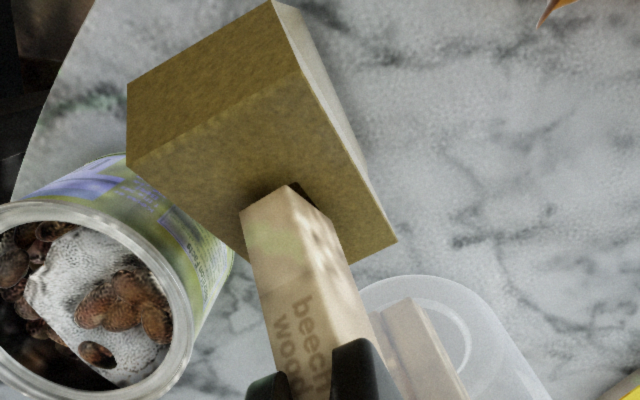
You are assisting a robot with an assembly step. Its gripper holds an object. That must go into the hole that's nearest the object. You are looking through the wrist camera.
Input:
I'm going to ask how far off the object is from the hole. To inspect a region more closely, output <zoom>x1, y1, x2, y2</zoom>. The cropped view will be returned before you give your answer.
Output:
<zoom>130, 40, 440, 350</zoom>
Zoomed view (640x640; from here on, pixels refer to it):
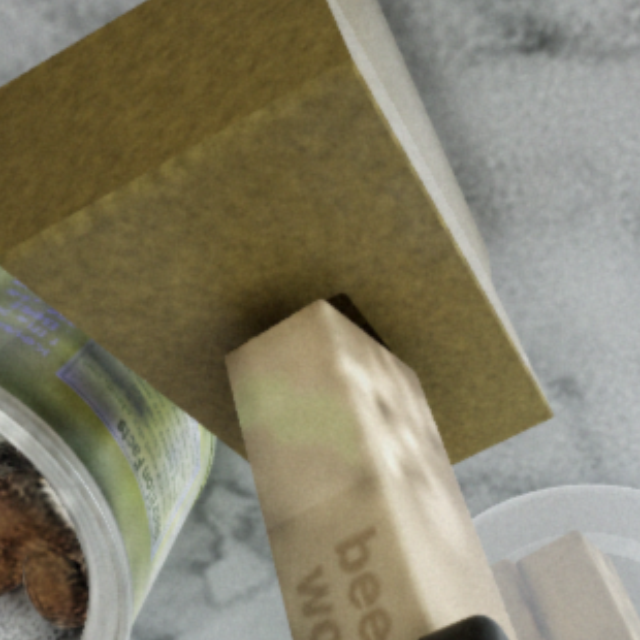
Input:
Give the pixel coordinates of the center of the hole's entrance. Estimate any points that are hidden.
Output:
(332, 376)
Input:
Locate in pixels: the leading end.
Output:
(325, 363)
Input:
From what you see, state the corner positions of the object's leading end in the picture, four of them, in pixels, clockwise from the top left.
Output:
(220, 354), (320, 294), (416, 370), (329, 419)
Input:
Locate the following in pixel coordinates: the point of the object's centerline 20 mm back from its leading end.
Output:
(369, 503)
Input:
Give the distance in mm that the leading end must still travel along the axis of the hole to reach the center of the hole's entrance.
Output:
3.0 mm
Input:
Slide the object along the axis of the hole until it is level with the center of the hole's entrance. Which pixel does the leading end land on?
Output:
(320, 345)
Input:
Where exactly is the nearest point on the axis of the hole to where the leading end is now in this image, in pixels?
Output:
(337, 393)
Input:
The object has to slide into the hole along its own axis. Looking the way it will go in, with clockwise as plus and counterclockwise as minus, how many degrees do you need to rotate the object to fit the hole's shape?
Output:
+7°
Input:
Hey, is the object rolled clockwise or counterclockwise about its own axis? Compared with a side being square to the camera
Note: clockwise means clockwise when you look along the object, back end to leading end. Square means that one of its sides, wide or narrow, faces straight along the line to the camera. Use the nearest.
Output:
counterclockwise
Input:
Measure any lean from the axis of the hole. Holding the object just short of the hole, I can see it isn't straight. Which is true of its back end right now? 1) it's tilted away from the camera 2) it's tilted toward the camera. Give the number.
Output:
1
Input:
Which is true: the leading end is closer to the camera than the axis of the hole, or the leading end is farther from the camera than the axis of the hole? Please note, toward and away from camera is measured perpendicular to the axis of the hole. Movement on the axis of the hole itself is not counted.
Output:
closer
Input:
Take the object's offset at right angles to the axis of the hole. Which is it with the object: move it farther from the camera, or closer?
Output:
Move it farther from the camera, 7.0 mm.
